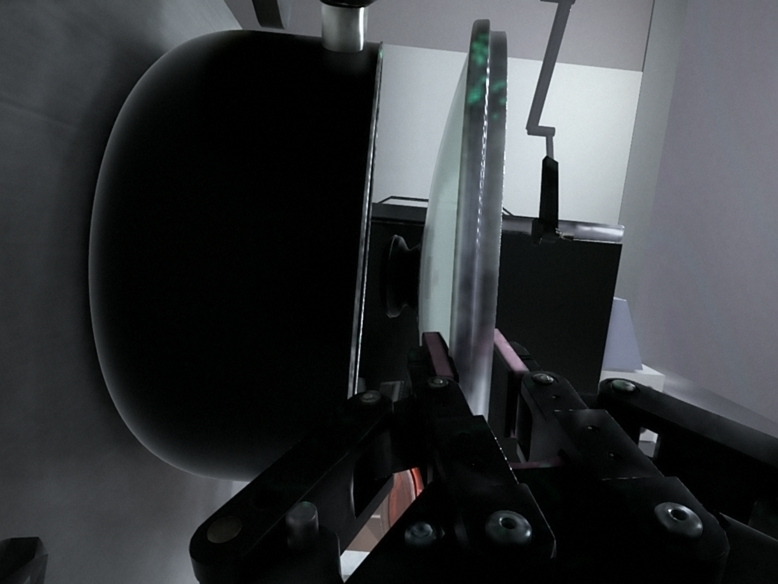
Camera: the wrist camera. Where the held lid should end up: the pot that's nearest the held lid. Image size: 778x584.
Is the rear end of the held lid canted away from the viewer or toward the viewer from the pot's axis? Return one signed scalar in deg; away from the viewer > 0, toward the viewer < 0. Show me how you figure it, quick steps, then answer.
If it were straight, the held lid would be seen about 92° from end-on
It's seen about 79° from end-on
Its rear end leans 92 - 79 = 13° toward the viewer, so its leading end points away from the viewer
Answer: -13
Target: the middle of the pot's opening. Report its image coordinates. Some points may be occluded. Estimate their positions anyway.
(364, 273)
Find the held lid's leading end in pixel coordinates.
(380, 276)
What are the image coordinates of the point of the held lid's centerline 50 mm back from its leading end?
(468, 280)
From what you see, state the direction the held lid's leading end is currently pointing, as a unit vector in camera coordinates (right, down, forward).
[-0.98, -0.06, 0.17]
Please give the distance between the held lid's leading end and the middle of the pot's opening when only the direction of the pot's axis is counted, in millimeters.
9.4 mm
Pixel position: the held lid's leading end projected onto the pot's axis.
(380, 274)
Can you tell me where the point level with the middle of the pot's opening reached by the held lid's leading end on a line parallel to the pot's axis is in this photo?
(364, 275)
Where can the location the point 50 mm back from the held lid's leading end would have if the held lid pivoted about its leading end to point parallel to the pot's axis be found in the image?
(466, 283)
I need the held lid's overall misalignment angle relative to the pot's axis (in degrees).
13°
